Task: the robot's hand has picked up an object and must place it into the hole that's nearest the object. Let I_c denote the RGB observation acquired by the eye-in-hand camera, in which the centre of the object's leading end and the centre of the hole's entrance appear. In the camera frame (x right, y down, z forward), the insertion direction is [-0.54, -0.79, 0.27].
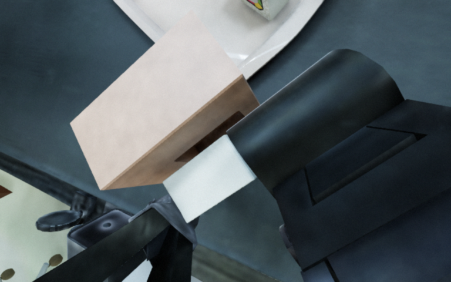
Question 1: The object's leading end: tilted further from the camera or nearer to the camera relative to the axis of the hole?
Nearer

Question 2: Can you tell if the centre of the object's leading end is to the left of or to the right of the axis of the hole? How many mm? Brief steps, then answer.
Leading end at (208, 154), hole at (219, 141)
Gap along the axis ≈ 4.1 mm
Pushed straight in, it lands at (204, 148)
Its miss has a component of 16.2 px to the left
Scale that way ≈ 1.93 px/mm
Offset = 16.2 / 1.93 = 8.4 mm
Final answer: Left, 8.4 mm

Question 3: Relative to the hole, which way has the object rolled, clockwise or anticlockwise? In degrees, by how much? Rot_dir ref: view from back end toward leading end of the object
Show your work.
Across its leading end, its midline runs from (182, 174) to (237, 133)
Matched to the hole, that would run from (180, 175) to (238, 133)
So it's rolled about 7° anticlockwise
Final answer: Anticlockwise, 7°

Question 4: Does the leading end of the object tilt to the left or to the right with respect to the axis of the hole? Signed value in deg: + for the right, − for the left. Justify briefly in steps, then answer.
Leading end at (208, 154)
20 mm back along its center line: (230, 188)
If it were straight, that would be at (230, 188)
The difference has a component of 0.1 px to the right
At about 2.08 px/mm, that's 0.1 / 2.08 = 0.0 mm
Its back end leans asin(0.0 / 20) = 0° that way
Final answer: 0

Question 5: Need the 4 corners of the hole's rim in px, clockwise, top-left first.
(172, 161), (238, 110), (254, 126), (205, 163)

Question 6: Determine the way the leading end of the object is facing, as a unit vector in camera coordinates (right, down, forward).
[-0.55, -0.82, 0.16]

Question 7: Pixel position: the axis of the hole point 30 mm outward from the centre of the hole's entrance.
(251, 190)
